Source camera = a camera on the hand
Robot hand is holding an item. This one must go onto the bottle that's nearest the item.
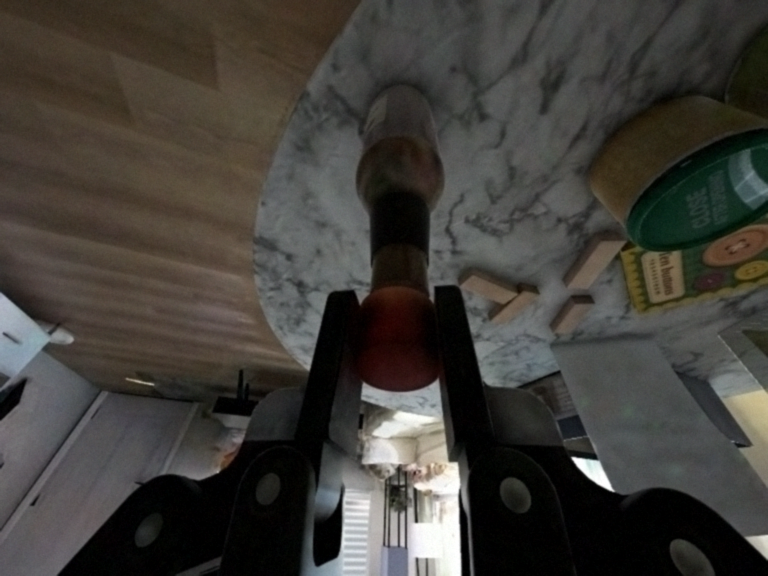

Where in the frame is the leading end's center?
(397, 315)

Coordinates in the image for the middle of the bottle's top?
(399, 299)

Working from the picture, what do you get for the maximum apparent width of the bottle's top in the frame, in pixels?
60 px

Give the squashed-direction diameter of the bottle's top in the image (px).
37 px

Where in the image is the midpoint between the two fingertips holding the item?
(395, 306)

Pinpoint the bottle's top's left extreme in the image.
(369, 299)

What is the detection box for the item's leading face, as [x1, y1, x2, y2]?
[358, 286, 436, 340]

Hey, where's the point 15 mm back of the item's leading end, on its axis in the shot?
(395, 355)

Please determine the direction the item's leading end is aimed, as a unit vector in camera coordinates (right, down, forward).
[0.07, -0.65, 0.76]

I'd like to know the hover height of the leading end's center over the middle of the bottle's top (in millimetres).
9.1 mm

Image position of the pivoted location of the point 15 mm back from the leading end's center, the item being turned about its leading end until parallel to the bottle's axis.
(396, 360)

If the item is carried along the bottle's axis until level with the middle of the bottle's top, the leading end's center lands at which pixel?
(397, 293)

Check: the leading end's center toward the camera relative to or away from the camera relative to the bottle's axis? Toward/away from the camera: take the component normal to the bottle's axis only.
Toward

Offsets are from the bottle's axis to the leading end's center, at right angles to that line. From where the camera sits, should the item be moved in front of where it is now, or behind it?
behind

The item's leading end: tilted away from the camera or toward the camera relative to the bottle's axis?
Away

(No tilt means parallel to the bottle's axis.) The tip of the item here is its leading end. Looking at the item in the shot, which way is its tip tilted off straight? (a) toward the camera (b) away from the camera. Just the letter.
b
